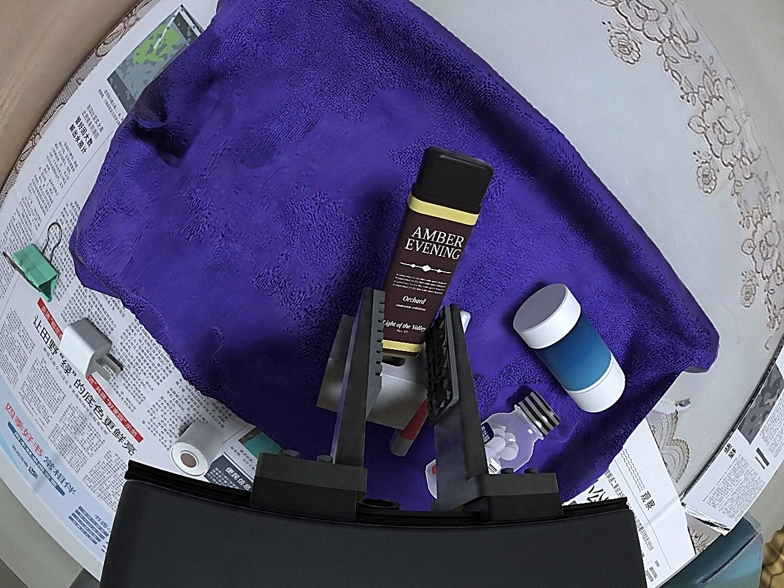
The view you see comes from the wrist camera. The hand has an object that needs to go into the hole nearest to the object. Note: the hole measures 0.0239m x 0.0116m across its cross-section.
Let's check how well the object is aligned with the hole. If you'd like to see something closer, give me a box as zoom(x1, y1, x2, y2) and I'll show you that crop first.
zoom(270, 180, 540, 450)
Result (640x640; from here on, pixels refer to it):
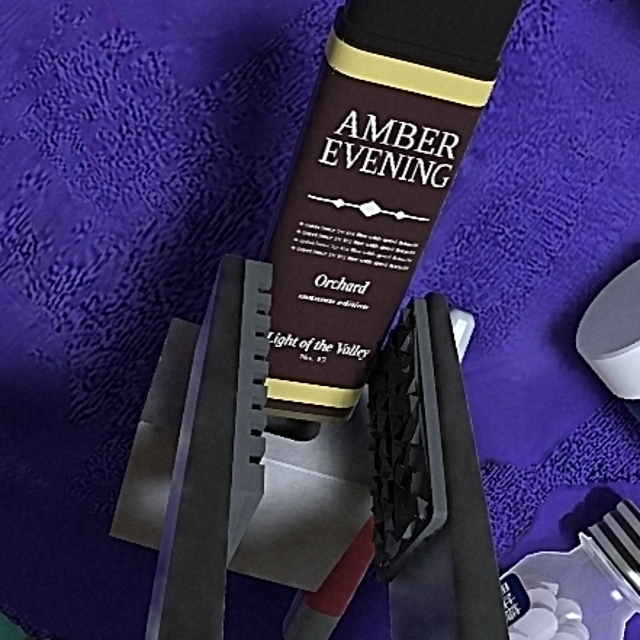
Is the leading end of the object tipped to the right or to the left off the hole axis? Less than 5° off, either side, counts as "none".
none
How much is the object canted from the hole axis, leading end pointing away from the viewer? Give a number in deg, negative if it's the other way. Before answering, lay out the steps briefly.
Leading end at x=286, y=398
50 mm back along its center line: x=378, y=151
If it were straight, that would be at x=389, y=175
The difference has a component of 20.0 px away from the viewer
At about 3.82 px/mm, that's 20.0 / 3.82 = 5.2 mm
Its rear end leans asin(5.2 / 50) = 6° that way, so its leading end points toward the viewer
Answer: -6
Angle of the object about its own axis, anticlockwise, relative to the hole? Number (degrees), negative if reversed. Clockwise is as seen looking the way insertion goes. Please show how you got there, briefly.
Across its leading end, its midline runs from x=222, y=388 to x=349, y=407
Matched to the hole, that would run from x=222, y=381 to x=349, y=415
So it's rolled about 10° anticlockwise
Answer: 10
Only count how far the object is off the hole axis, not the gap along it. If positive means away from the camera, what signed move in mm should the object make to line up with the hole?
-1.8 mm
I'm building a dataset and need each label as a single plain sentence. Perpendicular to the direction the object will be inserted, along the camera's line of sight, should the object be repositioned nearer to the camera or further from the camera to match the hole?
It should be repositioned nearer to the camera.
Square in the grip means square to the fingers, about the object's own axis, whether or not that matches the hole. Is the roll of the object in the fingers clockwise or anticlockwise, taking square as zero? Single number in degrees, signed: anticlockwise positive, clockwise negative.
2
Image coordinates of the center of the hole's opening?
x=256, y=402
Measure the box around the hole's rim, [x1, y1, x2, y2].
[187, 364, 322, 441]
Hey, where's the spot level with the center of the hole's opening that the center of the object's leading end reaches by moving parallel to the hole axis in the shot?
x=283, y=405
